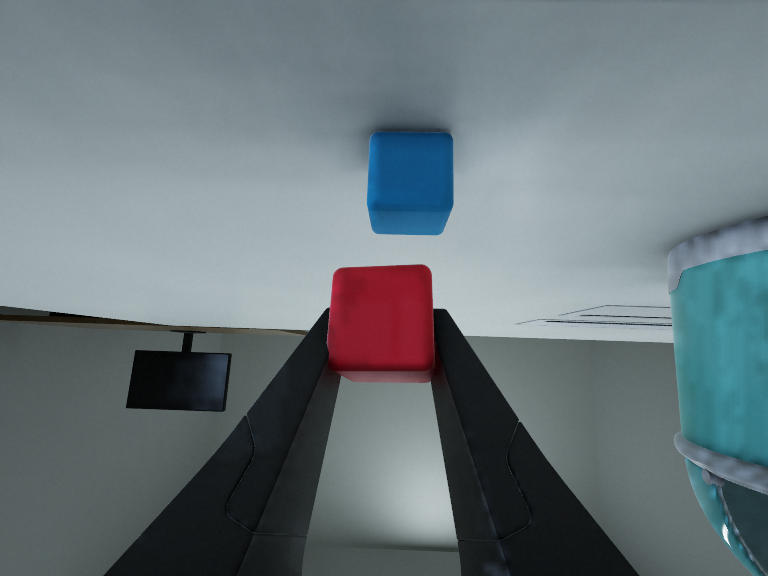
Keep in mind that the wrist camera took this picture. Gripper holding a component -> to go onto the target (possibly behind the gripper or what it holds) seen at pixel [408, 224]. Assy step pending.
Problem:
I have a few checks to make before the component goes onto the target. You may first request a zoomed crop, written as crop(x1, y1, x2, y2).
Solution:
crop(170, 130, 530, 490)
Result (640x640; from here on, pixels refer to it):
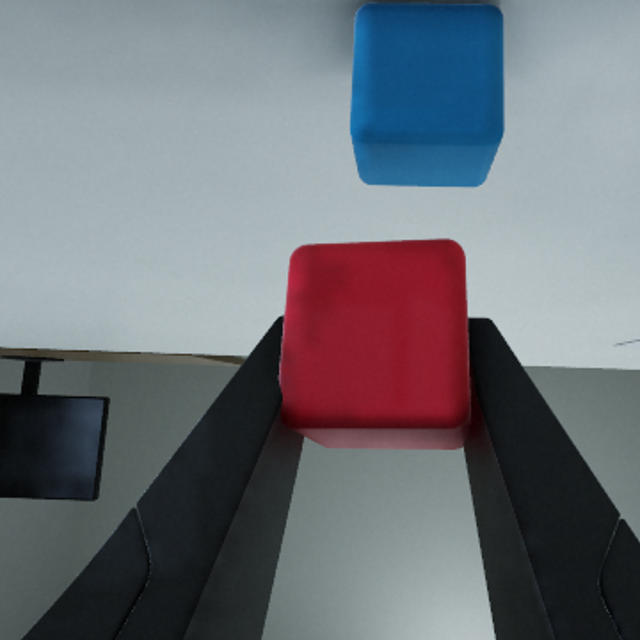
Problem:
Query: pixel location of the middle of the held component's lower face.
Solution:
(386, 271)
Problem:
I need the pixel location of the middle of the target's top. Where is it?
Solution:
(424, 167)
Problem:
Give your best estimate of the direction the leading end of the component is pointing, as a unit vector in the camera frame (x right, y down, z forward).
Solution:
[0.03, -0.93, 0.38]
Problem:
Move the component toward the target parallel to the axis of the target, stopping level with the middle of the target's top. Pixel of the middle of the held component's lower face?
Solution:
(390, 136)
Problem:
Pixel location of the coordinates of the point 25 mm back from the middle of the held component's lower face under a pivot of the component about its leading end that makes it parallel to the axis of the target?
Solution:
(380, 433)
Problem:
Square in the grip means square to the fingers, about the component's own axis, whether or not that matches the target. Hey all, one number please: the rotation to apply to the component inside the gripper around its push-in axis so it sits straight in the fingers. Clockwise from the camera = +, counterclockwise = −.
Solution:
7°
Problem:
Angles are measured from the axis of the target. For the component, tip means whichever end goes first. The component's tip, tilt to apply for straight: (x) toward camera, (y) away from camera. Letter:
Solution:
x
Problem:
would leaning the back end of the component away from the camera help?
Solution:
yes
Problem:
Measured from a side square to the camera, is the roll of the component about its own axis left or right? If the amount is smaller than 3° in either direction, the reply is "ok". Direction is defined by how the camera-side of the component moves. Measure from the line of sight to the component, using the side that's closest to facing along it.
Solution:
left
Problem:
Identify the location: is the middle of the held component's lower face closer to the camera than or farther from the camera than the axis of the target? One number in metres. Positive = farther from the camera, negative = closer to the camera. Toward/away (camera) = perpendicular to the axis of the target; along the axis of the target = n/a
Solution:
-0.0137
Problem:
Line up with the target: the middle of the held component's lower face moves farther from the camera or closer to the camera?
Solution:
farther
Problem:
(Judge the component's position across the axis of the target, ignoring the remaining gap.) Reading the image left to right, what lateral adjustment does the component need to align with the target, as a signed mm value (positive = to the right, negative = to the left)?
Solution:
+6.0 mm
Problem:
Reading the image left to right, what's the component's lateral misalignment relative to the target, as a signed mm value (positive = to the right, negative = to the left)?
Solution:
-6.0 mm
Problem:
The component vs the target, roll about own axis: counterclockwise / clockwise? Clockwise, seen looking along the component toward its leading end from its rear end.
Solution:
counterclockwise
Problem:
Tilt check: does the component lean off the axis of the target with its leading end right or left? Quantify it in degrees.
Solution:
left, 1°
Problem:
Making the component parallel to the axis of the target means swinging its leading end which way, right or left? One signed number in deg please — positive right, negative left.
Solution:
+1
